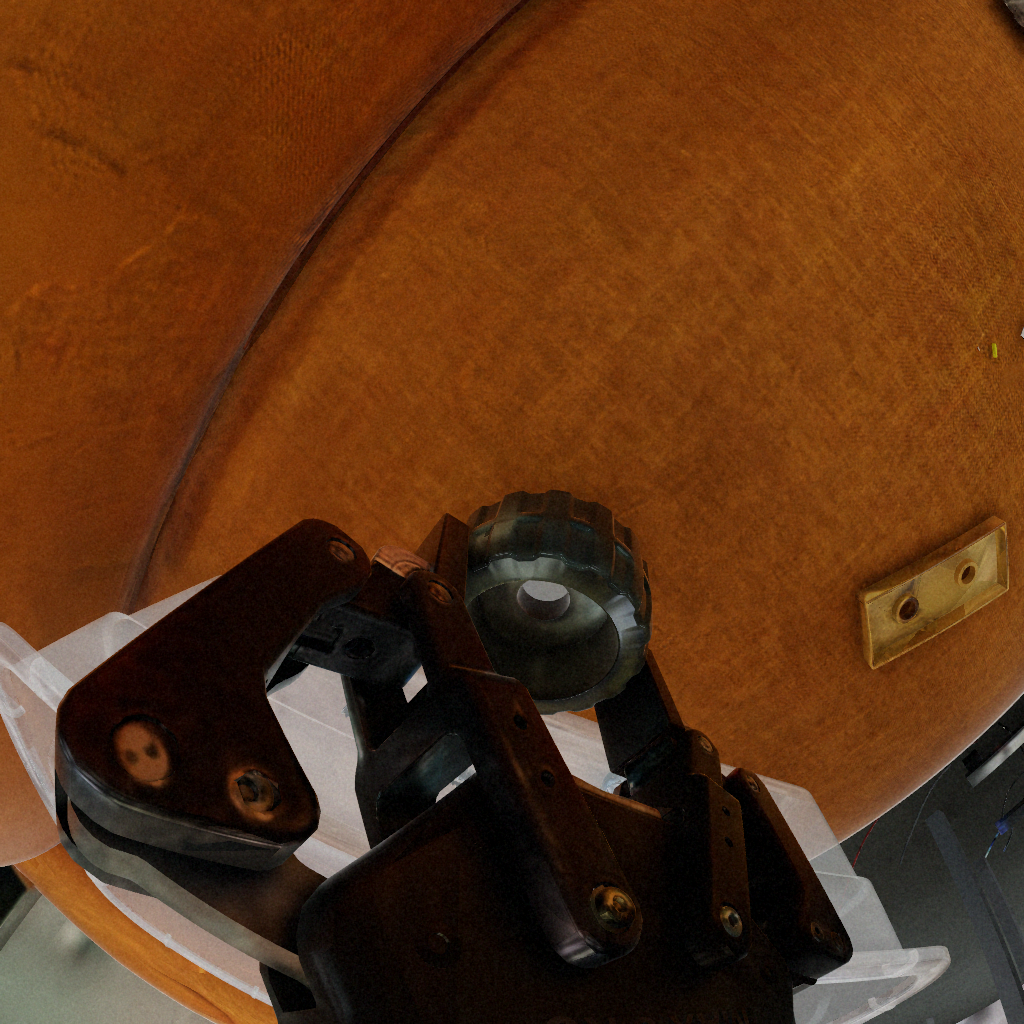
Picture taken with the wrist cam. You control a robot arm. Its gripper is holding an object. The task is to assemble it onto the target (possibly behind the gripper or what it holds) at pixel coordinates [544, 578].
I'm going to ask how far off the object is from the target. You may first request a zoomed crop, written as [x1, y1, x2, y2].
[340, 380, 670, 710]
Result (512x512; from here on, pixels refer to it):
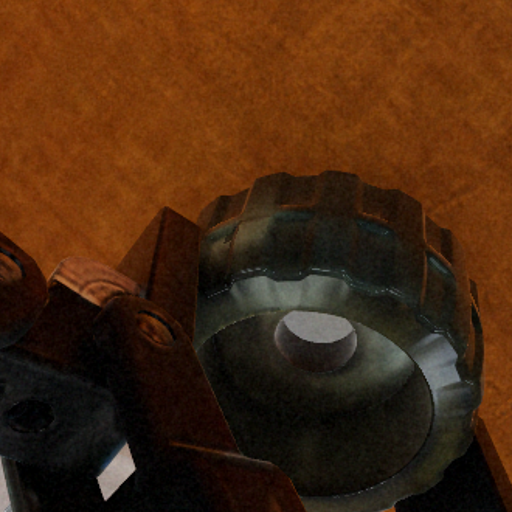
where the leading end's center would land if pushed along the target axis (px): [322, 295]
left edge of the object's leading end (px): [166, 285]
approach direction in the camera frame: [0.13, -0.34, 0.93]
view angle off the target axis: 28°
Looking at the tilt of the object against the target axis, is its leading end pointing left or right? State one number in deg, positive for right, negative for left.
0
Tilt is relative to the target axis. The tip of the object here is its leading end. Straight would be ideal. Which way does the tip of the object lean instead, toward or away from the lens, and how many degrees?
Toward the lens, 8°
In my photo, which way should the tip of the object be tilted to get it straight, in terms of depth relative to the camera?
Away from the camera
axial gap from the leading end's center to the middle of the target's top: 5.9 mm
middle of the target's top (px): [317, 307]
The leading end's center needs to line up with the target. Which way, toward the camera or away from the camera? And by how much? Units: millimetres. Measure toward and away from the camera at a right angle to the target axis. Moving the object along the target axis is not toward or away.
away, 2.8 mm
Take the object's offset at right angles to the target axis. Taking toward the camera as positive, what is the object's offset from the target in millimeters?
2.8 mm
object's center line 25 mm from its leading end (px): [307, 395]
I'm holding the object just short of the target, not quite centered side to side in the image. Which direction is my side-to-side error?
Rightward.
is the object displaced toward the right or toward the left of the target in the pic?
toward the right
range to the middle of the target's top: 15.9 cm
